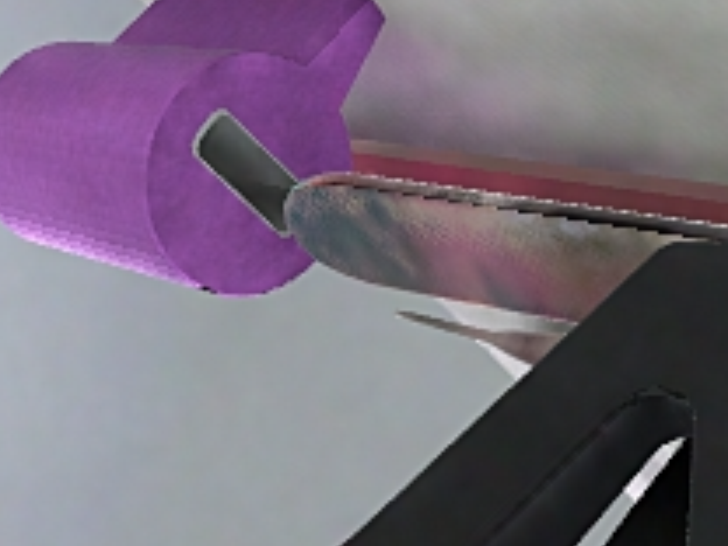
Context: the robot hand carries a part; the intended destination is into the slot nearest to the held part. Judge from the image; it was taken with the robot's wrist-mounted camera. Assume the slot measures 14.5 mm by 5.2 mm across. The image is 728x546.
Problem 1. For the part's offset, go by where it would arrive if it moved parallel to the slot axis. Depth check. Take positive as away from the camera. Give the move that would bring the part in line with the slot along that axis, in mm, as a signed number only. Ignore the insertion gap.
-4
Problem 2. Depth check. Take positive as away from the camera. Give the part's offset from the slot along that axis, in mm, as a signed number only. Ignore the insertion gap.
+4
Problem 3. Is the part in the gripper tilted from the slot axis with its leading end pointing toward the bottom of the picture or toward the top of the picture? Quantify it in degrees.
1.1 degrees down
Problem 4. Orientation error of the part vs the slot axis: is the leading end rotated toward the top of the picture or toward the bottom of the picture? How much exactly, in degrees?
1.1 degrees down
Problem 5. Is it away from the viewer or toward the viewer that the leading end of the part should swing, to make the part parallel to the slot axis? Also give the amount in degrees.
6.5 degrees away
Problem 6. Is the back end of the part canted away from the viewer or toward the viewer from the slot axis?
away
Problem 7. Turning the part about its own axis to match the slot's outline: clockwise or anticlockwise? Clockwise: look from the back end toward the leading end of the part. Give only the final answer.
anticlockwise
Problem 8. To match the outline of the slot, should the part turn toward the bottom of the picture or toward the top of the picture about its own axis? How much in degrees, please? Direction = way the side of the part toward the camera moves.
22.6 degrees down
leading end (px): (292, 218)
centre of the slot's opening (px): (254, 174)
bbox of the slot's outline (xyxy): [192, 109, 312, 237]
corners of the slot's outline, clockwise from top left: (222, 109), (312, 197), (284, 237), (192, 150)
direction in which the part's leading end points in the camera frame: [-0.71, -0.03, 0.70]
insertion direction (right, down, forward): [-0.62, -0.03, 0.78]
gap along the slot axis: 2 mm
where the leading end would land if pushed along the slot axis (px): (279, 215)
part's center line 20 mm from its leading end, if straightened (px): (415, 243)
